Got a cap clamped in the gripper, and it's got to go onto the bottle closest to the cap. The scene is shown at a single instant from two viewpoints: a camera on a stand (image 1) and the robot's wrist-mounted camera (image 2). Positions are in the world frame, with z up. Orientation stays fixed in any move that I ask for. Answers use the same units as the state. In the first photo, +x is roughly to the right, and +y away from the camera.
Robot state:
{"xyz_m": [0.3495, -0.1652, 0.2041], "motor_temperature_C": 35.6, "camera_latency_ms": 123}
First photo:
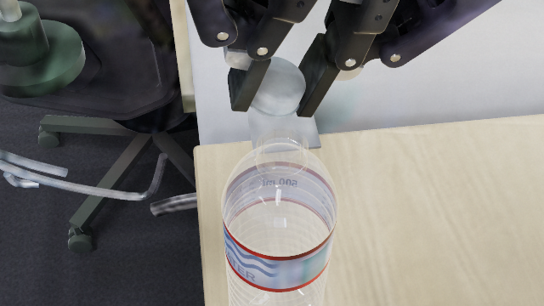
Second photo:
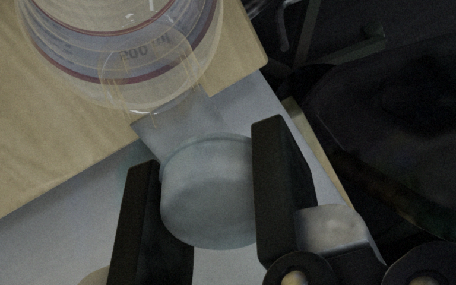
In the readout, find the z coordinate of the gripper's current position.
0.2041
